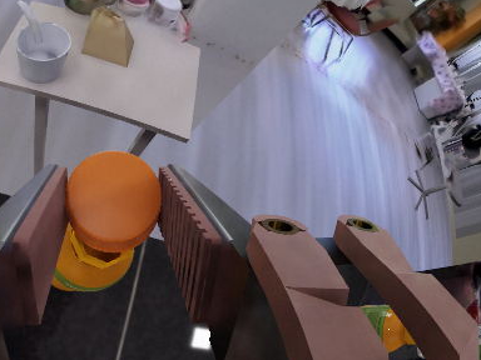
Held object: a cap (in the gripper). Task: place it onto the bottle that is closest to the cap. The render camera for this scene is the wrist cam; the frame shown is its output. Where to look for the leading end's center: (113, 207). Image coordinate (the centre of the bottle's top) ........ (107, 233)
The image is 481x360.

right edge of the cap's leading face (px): (158, 207)
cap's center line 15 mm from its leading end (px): (113, 195)
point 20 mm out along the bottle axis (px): (119, 223)
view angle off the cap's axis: 14.2°
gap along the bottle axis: 18 mm
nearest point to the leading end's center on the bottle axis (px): (117, 224)
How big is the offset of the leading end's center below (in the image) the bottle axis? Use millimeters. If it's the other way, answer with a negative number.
-6
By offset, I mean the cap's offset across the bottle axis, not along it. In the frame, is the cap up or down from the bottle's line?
It's up from the line in the frame.
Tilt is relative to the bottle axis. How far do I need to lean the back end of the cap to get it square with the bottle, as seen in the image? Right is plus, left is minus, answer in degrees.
13.0°
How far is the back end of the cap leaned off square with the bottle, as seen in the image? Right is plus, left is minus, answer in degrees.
-13.0°
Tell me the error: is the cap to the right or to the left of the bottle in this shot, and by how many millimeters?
To the left, 2 millimeters
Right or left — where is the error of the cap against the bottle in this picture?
Left
